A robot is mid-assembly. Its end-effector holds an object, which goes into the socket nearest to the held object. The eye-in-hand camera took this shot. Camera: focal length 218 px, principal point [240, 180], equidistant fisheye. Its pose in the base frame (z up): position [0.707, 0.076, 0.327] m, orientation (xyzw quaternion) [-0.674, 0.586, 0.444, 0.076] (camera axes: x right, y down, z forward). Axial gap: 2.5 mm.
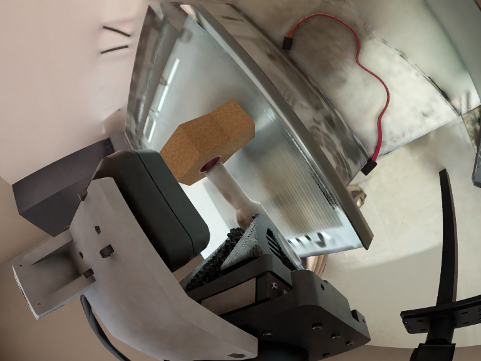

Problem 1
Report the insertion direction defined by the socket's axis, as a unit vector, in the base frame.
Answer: [0.66, 0.75, 0.00]
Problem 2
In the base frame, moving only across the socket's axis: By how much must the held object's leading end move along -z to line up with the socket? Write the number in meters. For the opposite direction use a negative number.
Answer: -0.0013
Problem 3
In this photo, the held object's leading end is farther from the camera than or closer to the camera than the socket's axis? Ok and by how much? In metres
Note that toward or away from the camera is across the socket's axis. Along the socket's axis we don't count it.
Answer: Hard to tell from this view: probably between 0.0000 m and 0.0130 m farther. I'd look again from closer, or from another side.
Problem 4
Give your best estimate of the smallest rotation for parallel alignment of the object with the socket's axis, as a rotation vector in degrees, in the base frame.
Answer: [-2, 2, 5]
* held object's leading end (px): [212, 167]
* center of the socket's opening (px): [210, 164]
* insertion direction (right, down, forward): [-0.60, -0.79, 0.14]
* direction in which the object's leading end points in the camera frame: [-0.60, -0.80, 0.04]
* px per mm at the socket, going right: 1.2
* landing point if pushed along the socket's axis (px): [210, 165]
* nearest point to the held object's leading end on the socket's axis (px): [212, 166]
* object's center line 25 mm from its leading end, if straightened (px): [230, 192]
